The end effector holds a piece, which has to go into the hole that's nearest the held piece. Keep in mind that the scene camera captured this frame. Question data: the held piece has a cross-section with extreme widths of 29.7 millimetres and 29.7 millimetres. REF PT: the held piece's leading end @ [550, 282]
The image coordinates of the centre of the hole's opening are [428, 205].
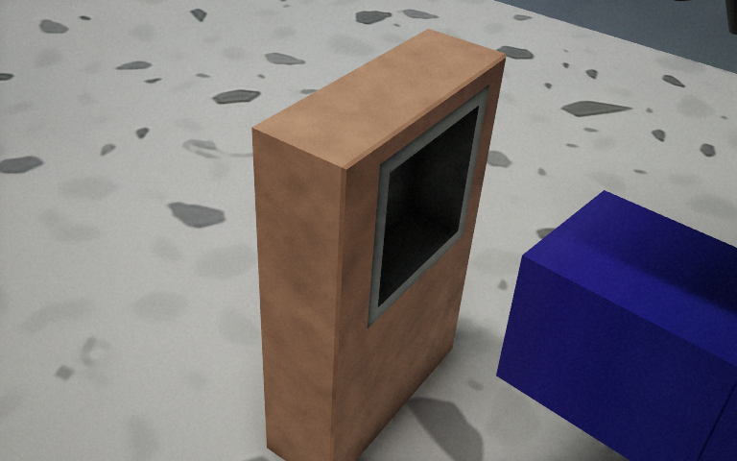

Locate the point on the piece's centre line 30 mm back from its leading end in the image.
[700, 361]
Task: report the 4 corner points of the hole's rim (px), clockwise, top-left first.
[389, 172], [479, 105], [458, 230], [377, 307]
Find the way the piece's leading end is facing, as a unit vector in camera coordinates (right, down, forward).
[-0.74, -0.42, 0.52]
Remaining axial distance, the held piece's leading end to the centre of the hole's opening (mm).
27.9 mm
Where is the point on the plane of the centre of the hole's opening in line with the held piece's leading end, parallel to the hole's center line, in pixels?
[429, 226]
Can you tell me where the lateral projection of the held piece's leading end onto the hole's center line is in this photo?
[553, 261]
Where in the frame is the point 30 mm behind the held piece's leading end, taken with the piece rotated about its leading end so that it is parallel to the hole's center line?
[705, 353]
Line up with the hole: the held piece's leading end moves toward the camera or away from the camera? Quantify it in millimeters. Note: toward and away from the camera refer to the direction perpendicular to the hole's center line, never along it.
Toward, 5.1 mm
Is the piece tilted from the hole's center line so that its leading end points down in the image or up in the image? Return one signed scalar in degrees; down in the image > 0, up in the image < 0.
-3
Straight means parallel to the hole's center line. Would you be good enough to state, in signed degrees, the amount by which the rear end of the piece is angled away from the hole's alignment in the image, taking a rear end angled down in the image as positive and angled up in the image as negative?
+3°
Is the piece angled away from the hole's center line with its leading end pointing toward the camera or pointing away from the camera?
Away
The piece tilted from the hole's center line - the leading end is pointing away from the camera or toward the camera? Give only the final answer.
Away
